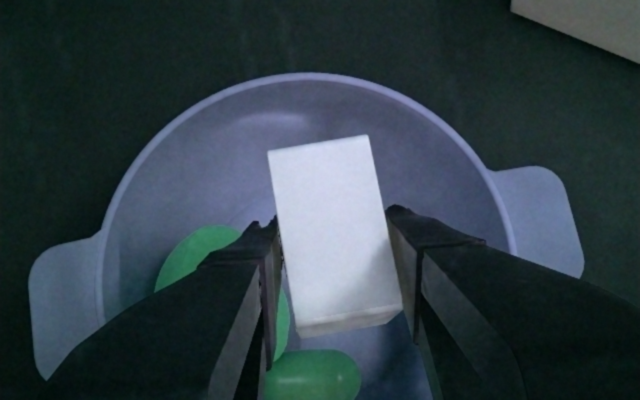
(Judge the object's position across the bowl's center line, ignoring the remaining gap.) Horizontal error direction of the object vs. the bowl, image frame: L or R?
R
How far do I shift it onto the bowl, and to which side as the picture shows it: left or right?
5.9 mm to the left
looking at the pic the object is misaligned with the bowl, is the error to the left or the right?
to the right
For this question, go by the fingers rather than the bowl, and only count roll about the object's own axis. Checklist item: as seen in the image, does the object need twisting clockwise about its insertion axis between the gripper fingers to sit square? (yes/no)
Yes
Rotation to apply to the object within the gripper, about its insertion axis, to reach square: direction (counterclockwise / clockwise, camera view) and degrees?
clockwise, 7°
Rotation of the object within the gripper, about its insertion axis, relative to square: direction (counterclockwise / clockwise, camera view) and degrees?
counterclockwise, 7°
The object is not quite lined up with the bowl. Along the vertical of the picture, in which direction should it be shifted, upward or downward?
Upward
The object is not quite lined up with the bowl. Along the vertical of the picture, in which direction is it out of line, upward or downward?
Downward
